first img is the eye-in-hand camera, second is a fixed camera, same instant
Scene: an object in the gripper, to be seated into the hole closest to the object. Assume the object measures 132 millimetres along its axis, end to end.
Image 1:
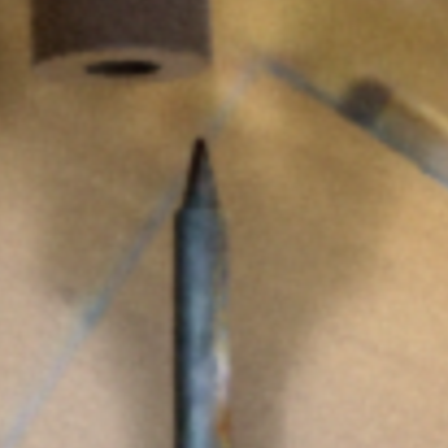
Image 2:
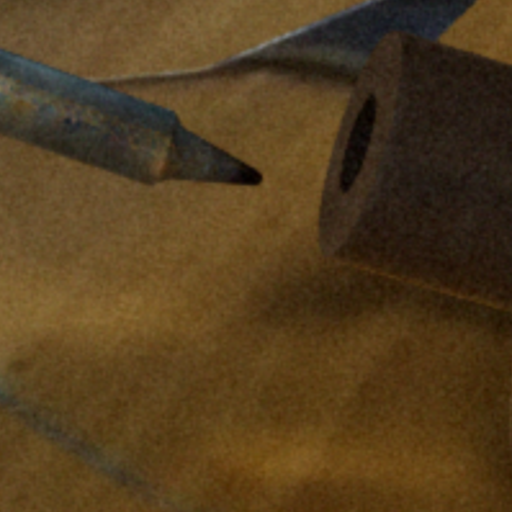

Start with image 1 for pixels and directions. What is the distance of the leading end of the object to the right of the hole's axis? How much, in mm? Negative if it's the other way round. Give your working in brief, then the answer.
Leading end at [199, 137], hole at [121, 68]
Gap along the axis ≈ 8.6 mm
Pushed straight in, it lands at [196, 65]
Its miss has a component of 74.6 px to the right
Scale that way ≈ 8.43 px/mm
Offset = 74.6 / 8.43 = 8.8 mm
=> +8.8
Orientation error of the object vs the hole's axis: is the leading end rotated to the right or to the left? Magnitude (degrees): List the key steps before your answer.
Leading end at [199, 137]
30 mm back along its center line: [209, 390]
If it were straight, that would be at [208, 390]
The difference has a component of 0.8 px to the right
At about 8.47 px/mm, that's 0.8 / 8.47 = 0.1 mm
Its rear end leans asin(0.1 / 30) = 0° that way
=> 0°
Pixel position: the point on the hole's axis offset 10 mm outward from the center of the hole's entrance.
[125, 152]
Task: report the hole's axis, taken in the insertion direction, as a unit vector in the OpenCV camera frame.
[-0.04, -1.00, 0.02]
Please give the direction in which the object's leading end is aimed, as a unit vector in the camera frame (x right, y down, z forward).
[-0.04, -1.00, 0.03]
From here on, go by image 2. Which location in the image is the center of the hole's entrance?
[358, 143]
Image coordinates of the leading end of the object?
[262, 180]
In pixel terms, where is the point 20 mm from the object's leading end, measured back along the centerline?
[39, 114]
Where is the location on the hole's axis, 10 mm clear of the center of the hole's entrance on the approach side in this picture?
[253, 112]
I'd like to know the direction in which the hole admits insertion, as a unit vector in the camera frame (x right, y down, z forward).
[0.96, 0.28, 0.10]
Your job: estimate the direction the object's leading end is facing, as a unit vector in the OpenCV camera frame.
[0.95, 0.28, 0.11]
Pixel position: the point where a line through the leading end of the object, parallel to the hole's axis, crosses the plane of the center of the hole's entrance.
[356, 207]
